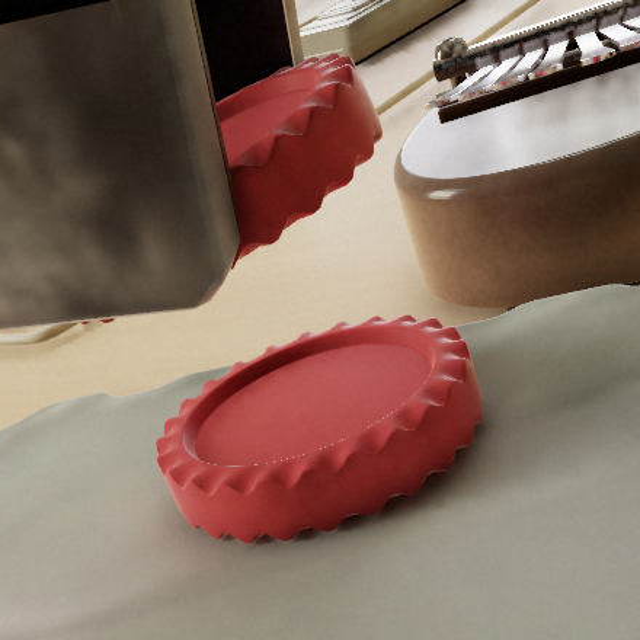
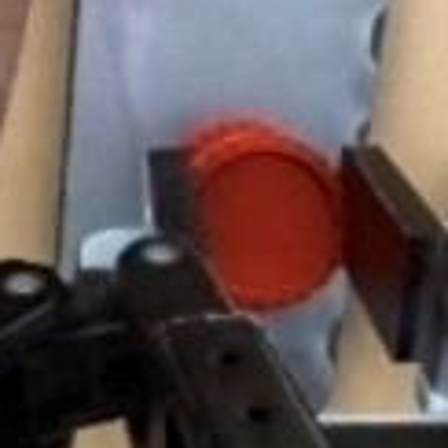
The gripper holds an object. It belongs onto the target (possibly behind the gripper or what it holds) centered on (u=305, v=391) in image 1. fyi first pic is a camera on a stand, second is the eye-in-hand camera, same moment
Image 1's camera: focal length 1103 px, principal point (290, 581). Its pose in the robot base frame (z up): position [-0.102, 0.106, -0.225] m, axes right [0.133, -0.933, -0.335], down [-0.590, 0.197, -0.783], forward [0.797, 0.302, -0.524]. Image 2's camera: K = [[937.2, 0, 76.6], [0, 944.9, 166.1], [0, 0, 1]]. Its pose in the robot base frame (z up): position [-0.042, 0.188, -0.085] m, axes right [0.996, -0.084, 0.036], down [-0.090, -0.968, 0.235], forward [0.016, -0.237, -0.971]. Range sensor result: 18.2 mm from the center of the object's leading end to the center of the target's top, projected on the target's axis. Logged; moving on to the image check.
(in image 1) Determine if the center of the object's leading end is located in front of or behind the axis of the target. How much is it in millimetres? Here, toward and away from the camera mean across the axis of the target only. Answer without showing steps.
0.4 mm in front
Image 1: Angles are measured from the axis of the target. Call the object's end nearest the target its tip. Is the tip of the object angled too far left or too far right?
Too far right
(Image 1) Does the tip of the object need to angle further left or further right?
Further left
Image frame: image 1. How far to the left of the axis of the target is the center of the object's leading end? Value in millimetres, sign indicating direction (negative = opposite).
+1.7
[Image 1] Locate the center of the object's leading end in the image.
(220, 219)
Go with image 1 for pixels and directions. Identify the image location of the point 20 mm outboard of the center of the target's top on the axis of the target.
(230, 191)
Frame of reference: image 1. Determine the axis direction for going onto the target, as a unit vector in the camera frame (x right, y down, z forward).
[0.34, 0.78, 0.52]
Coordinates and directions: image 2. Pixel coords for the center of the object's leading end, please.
(256, 218)
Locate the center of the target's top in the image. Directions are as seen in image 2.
(241, 199)
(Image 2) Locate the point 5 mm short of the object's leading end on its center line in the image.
(261, 223)
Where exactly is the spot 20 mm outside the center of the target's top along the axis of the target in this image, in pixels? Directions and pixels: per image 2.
(263, 229)
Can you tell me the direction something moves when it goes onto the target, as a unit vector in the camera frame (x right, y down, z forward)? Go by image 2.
[-0.04, -0.23, 0.97]
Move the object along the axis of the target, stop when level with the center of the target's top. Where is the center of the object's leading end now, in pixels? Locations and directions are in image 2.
(236, 192)
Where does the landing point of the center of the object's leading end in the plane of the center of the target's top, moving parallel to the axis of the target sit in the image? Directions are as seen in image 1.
(290, 399)
